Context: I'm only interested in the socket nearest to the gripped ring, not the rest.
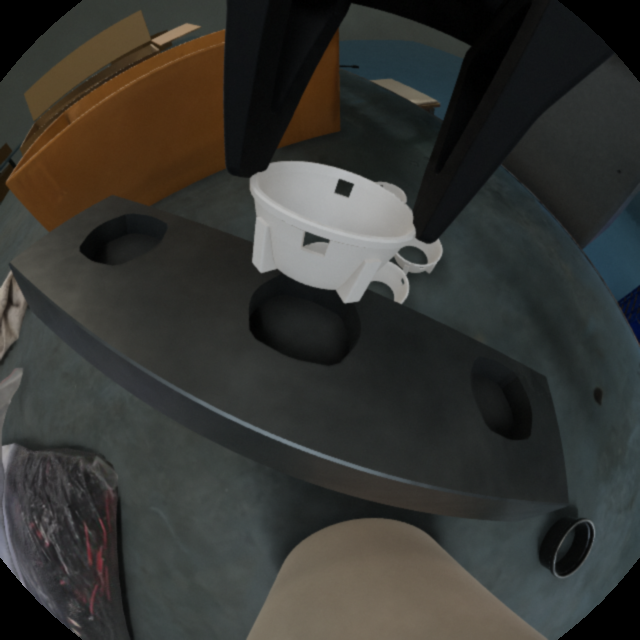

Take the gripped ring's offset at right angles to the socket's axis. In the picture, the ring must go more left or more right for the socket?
More right
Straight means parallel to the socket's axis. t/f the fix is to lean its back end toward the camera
false
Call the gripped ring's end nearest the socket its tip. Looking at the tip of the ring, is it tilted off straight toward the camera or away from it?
Away
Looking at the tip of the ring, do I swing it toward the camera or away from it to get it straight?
Toward
